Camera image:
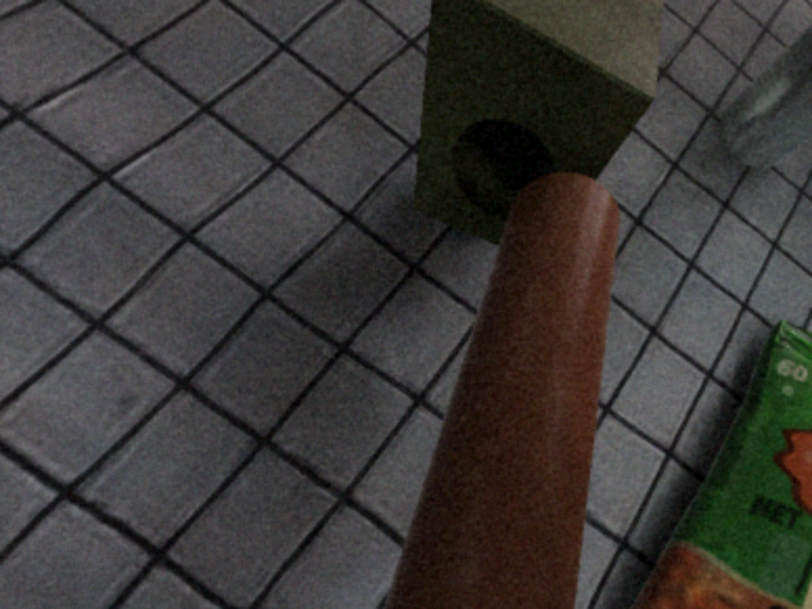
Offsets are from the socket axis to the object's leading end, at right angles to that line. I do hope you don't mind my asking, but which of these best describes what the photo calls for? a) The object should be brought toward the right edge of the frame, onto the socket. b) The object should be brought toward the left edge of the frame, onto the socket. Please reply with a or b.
b

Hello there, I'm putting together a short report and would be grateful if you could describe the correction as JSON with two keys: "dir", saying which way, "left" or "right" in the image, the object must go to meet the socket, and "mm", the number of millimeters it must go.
{"dir": "left", "mm": 18.4}

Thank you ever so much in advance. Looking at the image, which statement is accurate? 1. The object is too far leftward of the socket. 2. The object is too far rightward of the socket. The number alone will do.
2

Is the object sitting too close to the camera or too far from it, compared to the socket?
Too close

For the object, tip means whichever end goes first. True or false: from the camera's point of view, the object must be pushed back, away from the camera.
True
